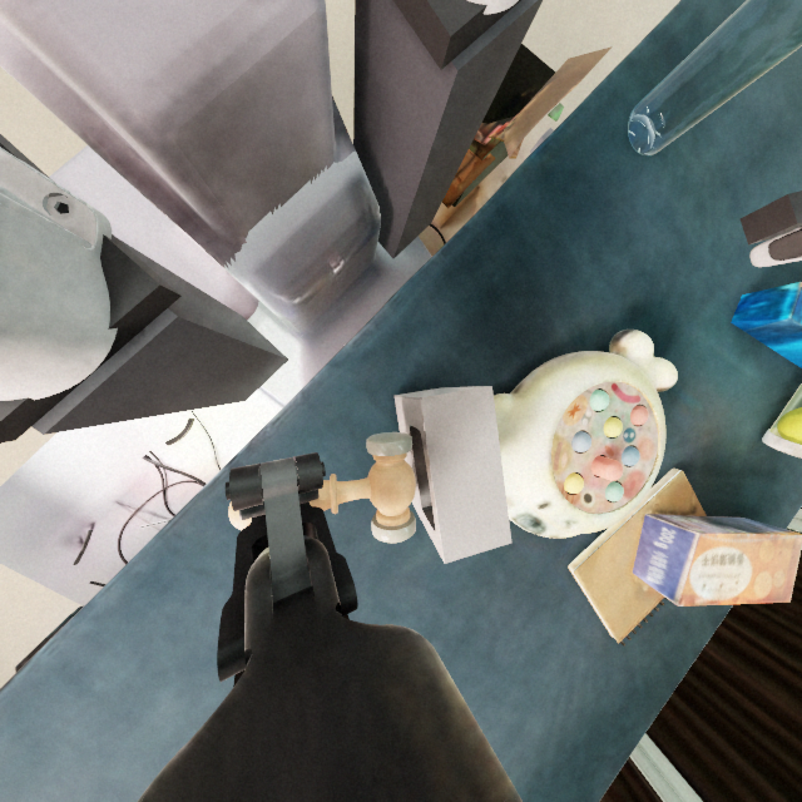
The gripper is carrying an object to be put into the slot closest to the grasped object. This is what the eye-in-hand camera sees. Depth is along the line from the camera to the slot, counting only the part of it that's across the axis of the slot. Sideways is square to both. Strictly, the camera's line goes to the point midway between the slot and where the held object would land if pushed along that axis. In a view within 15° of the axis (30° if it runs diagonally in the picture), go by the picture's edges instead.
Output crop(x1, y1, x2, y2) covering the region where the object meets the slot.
crop(150, 390, 440, 680)
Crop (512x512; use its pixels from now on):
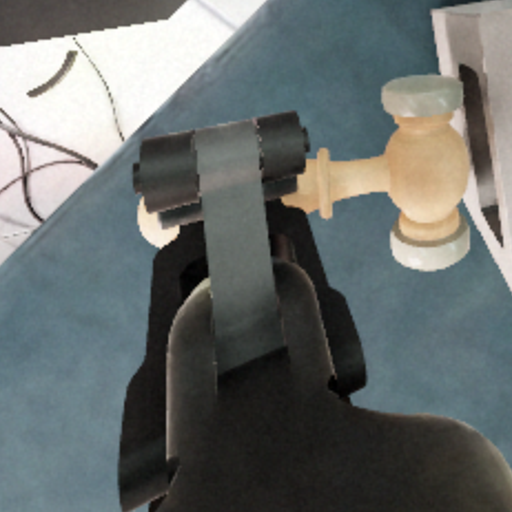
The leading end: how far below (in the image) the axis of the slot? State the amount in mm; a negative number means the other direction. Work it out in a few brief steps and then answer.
Leading end at [467, 159], slot at [479, 149]
Gap along the axis ≈ 5.9 mm
Pushed straight in, it lands at [480, 156]
Its miss has a component of 6.8 px down in the image
Scale that way ≈ 2.41 px/mm
Offset = 6.8 / 2.41 = 2.8 mm
Answer: 2.8
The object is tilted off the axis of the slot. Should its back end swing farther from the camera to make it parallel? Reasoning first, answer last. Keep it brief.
If it were straight, the object would be seen about 80° from end-on
It's seen about 73° from end-on
Its back end leans 80 - 73 = 7° closer to the camera, so its leading end points farther from the camera
Answer: Yes
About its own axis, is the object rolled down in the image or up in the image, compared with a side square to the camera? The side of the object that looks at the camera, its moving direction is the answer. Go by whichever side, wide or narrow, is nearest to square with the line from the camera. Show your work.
Across its leading end, its midline runs from [463, 81] to [470, 234]
Square to the camera, that would run from [454, 82] to [481, 246]
So it's rolled about 23° down in the image
Answer: Down
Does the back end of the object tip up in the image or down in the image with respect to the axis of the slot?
Up
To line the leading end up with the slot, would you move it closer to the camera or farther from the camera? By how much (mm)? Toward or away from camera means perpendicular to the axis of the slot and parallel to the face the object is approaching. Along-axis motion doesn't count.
Unclear from this view: probably between 6.0 mm closer and 13.0 mm farther. A closer look or another angle would help.
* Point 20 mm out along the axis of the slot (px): [434, 159]
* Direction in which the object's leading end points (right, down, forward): [0.96, -0.07, 0.27]
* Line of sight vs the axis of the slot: 78°
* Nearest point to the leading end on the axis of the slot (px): [466, 152]
